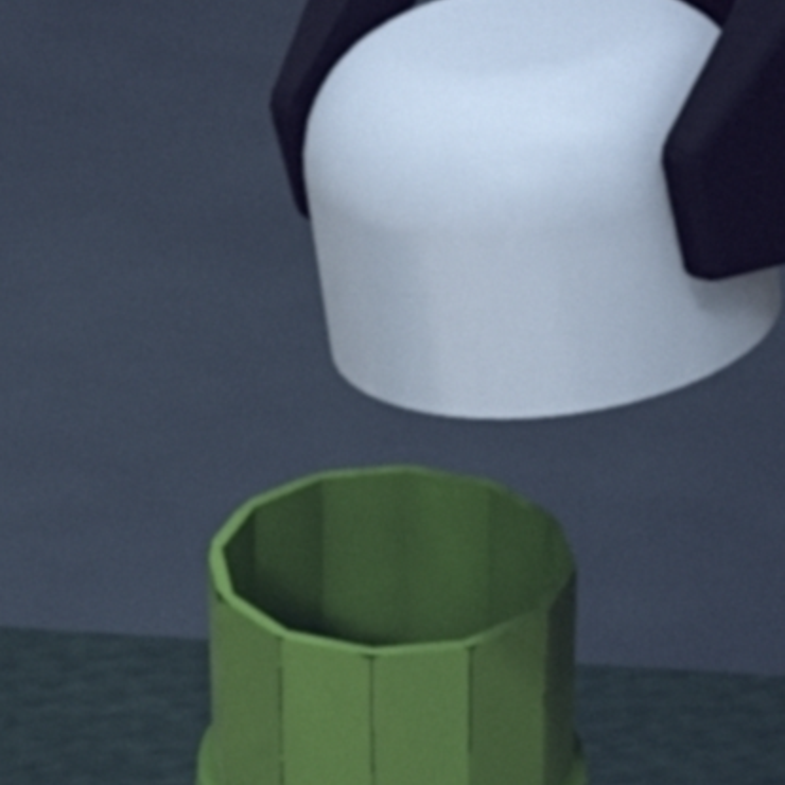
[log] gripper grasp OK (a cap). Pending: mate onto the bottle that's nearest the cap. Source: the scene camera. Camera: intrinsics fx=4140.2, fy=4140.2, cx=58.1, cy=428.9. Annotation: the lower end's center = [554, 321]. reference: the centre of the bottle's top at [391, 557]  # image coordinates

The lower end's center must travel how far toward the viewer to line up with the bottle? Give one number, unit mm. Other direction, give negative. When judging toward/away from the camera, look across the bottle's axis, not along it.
-7.0
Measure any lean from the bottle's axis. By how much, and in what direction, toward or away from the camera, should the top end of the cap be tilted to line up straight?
5° toward the camera
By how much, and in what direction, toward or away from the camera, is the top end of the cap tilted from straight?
5° away from the camera
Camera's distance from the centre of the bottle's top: 42.4 cm
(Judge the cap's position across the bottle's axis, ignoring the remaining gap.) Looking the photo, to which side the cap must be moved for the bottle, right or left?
Left
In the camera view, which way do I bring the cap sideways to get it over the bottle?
To the left
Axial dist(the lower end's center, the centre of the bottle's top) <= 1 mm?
No
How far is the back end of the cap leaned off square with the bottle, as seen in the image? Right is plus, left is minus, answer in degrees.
-8°
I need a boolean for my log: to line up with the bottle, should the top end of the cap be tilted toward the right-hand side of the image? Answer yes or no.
yes
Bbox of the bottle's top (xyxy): [208, 465, 575, 655]
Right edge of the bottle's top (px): [577, 558]
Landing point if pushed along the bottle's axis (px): [550, 594]
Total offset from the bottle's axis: 17.5 mm
